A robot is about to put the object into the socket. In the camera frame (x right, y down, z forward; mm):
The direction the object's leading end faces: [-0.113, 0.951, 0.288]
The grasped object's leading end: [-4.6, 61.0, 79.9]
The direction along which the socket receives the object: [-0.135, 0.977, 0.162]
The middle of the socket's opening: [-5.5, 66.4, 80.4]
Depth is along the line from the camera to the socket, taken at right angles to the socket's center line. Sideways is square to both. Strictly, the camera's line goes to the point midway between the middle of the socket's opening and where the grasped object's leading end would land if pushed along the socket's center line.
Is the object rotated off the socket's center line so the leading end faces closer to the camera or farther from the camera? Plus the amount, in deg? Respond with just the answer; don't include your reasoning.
7 degrees farther

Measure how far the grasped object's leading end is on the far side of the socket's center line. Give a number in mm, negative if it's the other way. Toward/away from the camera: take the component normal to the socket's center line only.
0.4

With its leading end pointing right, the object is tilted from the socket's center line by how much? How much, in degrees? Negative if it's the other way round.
1
